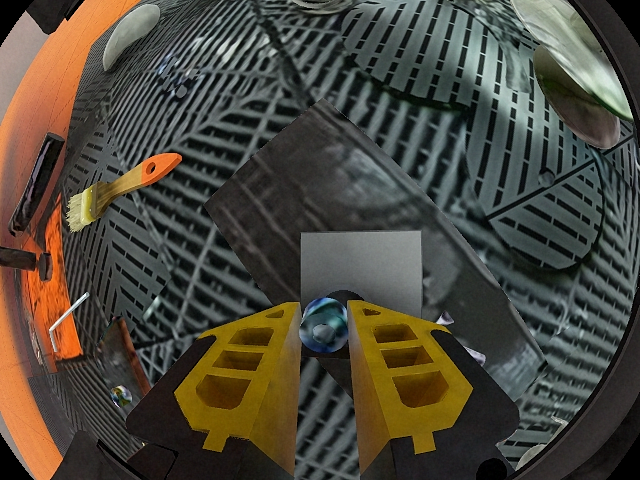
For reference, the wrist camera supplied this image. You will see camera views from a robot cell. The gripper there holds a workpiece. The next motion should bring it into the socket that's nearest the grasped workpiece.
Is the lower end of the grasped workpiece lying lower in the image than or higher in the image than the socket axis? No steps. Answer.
Higher

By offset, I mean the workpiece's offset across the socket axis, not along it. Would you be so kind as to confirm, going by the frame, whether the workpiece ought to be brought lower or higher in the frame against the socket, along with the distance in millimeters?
Lower, 1.7 mm

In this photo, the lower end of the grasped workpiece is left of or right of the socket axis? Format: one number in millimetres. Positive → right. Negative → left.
-6.3

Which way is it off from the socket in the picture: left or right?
Left

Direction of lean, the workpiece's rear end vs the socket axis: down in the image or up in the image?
Down

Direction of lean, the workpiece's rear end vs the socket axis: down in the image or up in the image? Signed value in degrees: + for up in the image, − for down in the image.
-19
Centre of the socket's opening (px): (343, 316)
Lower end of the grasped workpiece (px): (325, 316)
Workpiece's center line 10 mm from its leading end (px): (324, 329)
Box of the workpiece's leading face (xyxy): [304, 296, 347, 333]
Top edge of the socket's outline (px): (343, 290)
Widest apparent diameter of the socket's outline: 53 px
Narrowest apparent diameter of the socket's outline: 51 px
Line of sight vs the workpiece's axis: 31°
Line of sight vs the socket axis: 13°
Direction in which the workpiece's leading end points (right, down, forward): [0.08, -0.24, 0.97]
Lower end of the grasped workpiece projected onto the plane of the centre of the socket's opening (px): (328, 312)
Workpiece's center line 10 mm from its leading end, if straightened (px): (321, 321)
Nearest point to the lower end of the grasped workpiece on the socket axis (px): (341, 320)
